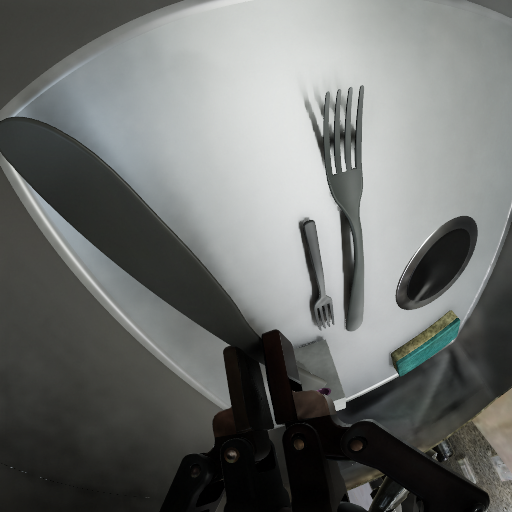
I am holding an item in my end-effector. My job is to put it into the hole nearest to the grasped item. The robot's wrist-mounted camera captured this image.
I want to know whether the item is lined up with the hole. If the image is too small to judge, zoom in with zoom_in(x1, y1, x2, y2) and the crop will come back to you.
zoom_in(260, 320, 360, 420)
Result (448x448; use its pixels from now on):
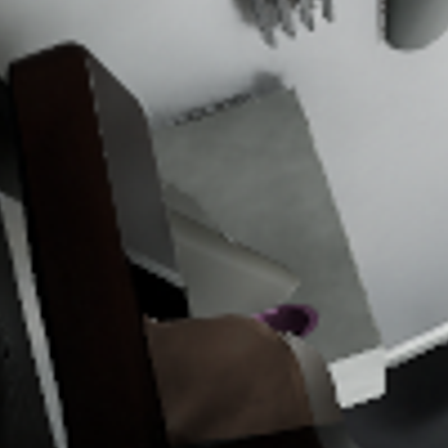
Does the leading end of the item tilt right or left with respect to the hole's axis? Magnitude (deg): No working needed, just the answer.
right, 10°
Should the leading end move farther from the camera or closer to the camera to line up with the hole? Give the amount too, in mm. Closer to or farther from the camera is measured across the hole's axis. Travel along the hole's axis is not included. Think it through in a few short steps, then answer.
Leading end at (258, 304), hole at (248, 334)
Gap along the axis ≈ 0.3 mm
Pushed straight in, it lands at (258, 305)
Its miss has a component of 24.7 px farther from the camera
Scale that way ≈ 5.15 px/mm
Offset = 24.7 / 5.15 = 4.8 mm
Final answer: closer, 4.8 mm
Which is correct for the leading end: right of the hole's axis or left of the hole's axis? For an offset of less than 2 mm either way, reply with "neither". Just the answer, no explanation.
right
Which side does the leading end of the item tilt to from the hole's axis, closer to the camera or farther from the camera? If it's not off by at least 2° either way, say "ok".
farther
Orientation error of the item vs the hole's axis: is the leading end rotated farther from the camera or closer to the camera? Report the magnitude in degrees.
farther, 6°
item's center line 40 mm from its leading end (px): (196, 263)
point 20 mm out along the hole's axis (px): (236, 299)
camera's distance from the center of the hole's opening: 21.5 cm
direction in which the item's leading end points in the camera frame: [0.43, 0.59, 0.69]
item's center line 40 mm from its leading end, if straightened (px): (233, 221)
